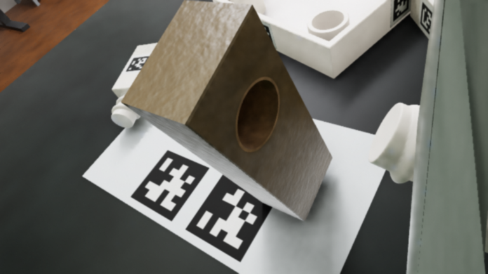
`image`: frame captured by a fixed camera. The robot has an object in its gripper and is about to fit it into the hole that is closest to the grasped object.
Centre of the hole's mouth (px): (259, 115)
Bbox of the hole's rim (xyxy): [237, 80, 278, 149]
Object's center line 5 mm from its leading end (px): (400, 139)
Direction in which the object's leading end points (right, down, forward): [-0.90, -0.41, 0.14]
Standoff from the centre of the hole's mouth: 44 mm
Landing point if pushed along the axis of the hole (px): (260, 101)
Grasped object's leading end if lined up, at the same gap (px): (380, 149)
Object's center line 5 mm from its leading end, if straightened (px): (401, 137)
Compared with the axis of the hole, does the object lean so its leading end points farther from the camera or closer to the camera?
Closer
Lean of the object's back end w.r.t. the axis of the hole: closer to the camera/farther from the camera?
Farther
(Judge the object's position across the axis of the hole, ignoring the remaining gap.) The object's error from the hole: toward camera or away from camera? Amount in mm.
Toward camera, 2 mm.
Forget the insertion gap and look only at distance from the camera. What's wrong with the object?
Too close to the camera.
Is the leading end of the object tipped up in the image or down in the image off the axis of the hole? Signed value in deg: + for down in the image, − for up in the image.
-9
